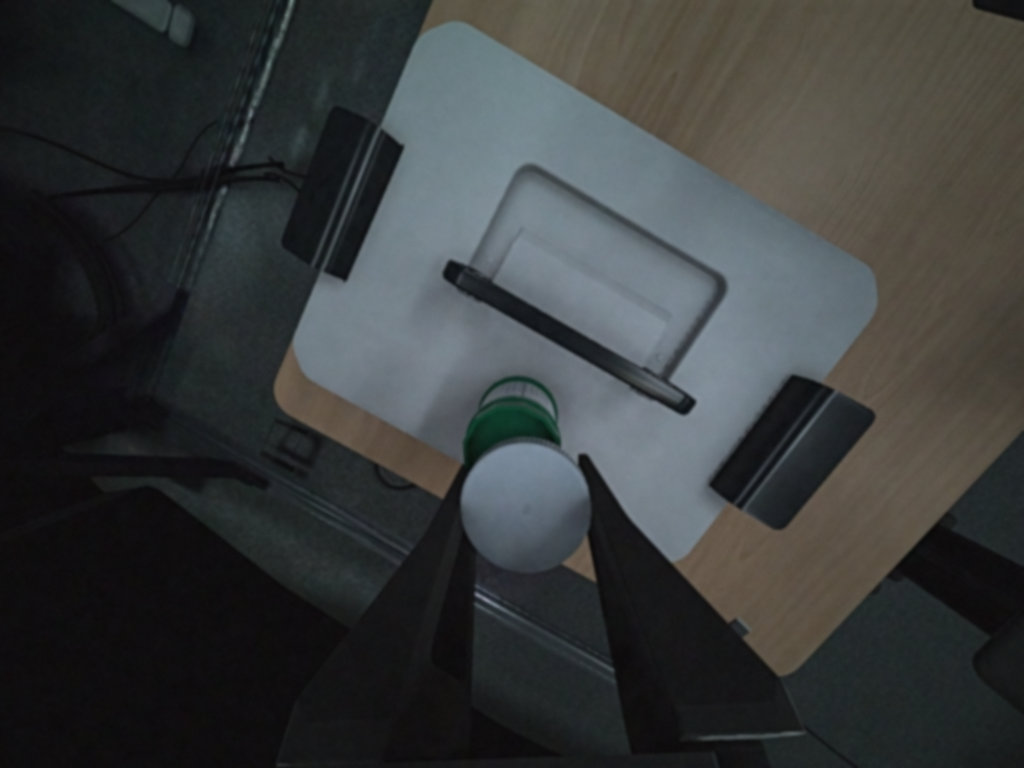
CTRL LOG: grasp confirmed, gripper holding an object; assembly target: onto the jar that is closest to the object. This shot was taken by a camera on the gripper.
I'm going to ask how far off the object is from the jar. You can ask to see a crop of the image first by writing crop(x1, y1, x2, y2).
crop(380, 330, 660, 610)
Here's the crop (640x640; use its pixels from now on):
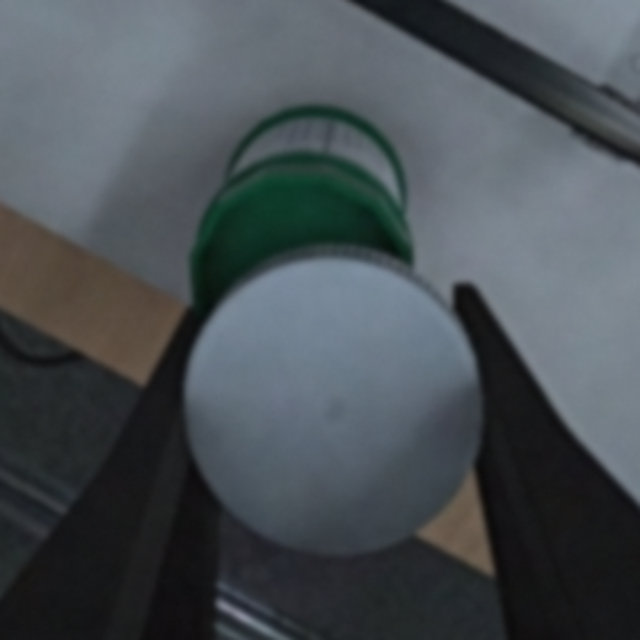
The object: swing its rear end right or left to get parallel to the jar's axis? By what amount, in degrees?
Right, 2 degrees
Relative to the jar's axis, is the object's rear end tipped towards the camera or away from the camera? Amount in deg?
Towards, 10 degrees
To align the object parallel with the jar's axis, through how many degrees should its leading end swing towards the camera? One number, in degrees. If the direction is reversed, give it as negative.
+10
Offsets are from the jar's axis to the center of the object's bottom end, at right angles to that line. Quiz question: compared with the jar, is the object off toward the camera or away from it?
Away from it
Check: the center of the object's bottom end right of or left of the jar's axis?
Right
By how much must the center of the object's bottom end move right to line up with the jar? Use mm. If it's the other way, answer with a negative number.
-6.5
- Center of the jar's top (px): [300, 282]
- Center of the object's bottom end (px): [333, 384]
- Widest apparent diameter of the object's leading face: 284 px
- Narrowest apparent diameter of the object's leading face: 275 px
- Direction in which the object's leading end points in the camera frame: [0.08, -0.01, 1.00]
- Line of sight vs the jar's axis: 23 degrees
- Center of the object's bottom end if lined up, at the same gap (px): [296, 304]
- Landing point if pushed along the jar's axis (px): [335, 356]
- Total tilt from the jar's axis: 10 degrees
